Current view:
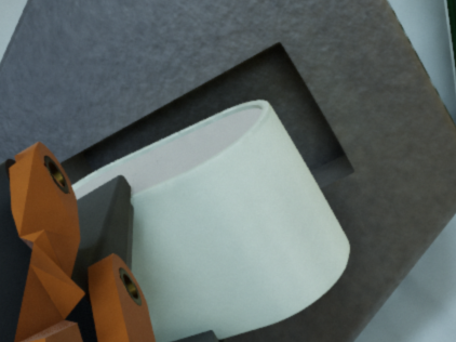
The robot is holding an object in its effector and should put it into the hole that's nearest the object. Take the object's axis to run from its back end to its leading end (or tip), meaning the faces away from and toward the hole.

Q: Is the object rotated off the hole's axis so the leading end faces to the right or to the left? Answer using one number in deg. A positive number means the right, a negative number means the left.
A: 5

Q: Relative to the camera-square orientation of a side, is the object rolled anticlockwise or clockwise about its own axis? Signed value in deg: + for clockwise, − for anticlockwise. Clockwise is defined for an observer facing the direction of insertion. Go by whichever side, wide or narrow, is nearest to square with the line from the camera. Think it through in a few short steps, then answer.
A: Across its leading end, its midline runs from (163, 137) to (238, 258)
Square to the camera, that would run from (138, 161) to (266, 237)
So it's rolled about 33° clockwise
Final answer: 33

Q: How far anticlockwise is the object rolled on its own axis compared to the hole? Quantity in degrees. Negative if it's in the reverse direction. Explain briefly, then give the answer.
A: Across its leading end, its midline runs from (163, 137) to (238, 258)
Matched to the hole, that would run from (162, 137) to (239, 258)
So it's rolled about 1° clockwise
Final answer: -1

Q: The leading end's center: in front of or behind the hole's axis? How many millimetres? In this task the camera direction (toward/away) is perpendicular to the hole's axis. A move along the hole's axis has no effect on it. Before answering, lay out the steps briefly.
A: Leading end at (201, 199), hole at (201, 168)
Gap along the axis ≈ 8.2 mm
Pushed straight in, it lands at (206, 187)
Its miss has a component of 16.1 px away from the viewer
Scale that way ≈ 3.11 px/mm
Offset = 16.1 / 3.11 = 5.2 mm
Final answer: behind, 5.2 mm

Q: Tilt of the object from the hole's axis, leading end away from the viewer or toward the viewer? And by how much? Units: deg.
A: toward, 8°
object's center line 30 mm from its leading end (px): (167, 257)
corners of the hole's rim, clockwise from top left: (58, 164), (280, 40), (357, 172), (133, 277)
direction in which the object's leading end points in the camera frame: [0.32, -0.40, 0.86]
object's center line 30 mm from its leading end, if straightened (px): (182, 249)
